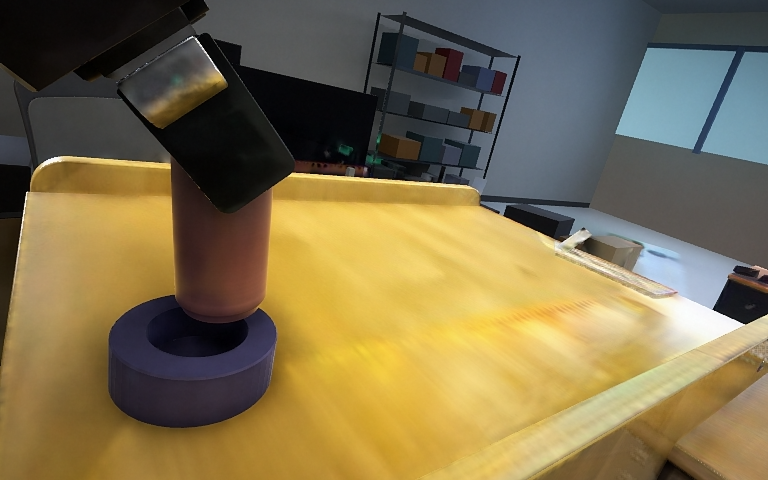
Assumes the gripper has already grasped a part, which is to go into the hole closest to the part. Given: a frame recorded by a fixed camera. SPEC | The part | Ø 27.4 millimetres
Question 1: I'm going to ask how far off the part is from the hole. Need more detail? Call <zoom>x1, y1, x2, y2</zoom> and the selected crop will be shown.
<zoom>50, 190, 320, 460</zoom>
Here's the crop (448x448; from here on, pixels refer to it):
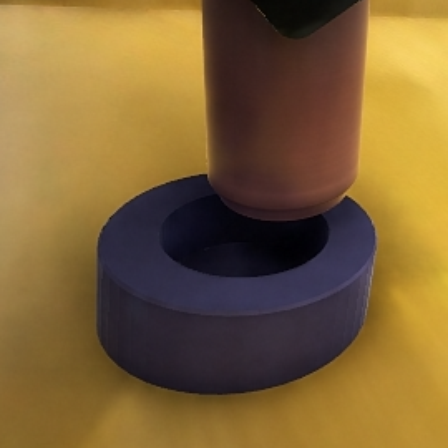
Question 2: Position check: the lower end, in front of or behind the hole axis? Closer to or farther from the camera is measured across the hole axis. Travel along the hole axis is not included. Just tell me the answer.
behind
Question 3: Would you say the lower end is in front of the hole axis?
no
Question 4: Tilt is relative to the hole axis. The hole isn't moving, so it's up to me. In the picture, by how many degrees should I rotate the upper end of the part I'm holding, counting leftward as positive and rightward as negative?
-4°
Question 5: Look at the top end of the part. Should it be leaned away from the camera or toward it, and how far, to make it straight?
Away from the camera, 4 degrees
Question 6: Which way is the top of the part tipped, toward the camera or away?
toward
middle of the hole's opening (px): (248, 230)
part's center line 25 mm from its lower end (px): (287, 69)
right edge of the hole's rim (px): (329, 231)
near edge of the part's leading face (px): (283, 223)
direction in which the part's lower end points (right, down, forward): [-0.17, 0.90, 0.40]
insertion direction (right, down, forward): [-0.21, 0.93, 0.31]
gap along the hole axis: 4 mm
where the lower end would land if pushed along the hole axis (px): (283, 203)
